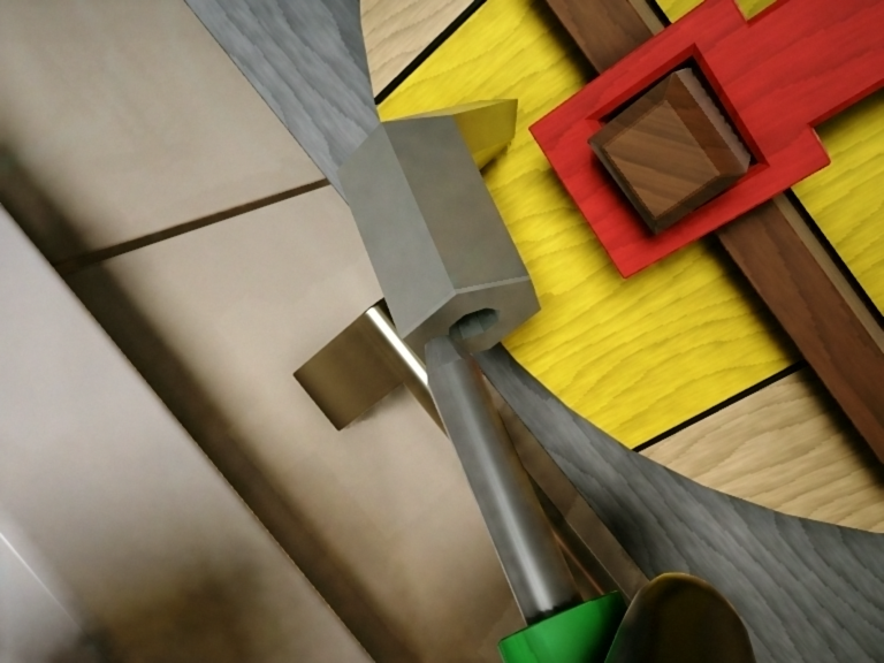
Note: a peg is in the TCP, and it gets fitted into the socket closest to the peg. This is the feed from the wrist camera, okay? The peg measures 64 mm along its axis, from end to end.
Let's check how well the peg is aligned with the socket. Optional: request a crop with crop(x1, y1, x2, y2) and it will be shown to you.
crop(310, 260, 650, 600)
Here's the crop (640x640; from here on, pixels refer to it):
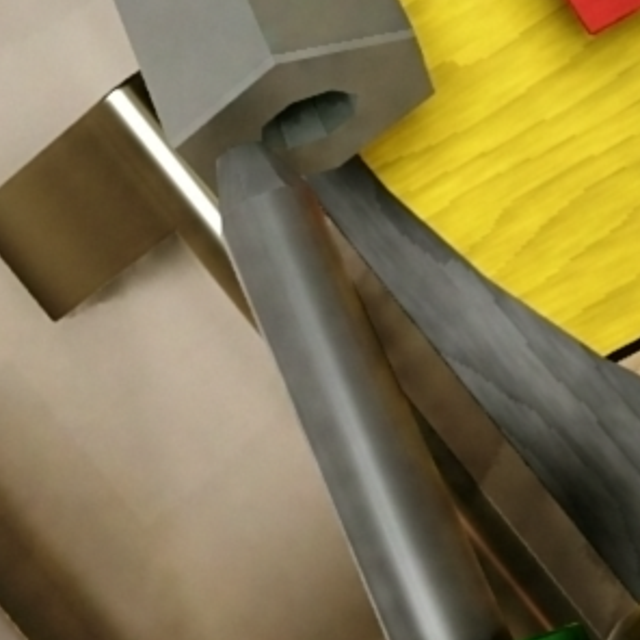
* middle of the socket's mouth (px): (309, 120)
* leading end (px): (240, 152)
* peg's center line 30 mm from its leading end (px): (407, 543)
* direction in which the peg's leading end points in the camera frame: [-0.36, -0.84, 0.41]
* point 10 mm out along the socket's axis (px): (359, 235)
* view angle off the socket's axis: 66°
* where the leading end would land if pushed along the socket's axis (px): (231, 130)
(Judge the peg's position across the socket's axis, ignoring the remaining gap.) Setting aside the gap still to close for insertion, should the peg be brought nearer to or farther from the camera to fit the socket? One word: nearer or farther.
farther
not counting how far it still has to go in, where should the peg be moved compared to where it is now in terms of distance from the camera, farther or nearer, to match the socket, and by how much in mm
farther, 3.9 mm
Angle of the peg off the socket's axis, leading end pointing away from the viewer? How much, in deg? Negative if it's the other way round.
0
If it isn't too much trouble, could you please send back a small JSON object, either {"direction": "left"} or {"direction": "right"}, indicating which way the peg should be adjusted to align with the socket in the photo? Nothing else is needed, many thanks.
{"direction": "right"}
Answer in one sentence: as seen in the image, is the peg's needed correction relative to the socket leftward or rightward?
Its needed correction is rightward.
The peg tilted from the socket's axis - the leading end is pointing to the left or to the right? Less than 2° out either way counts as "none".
none
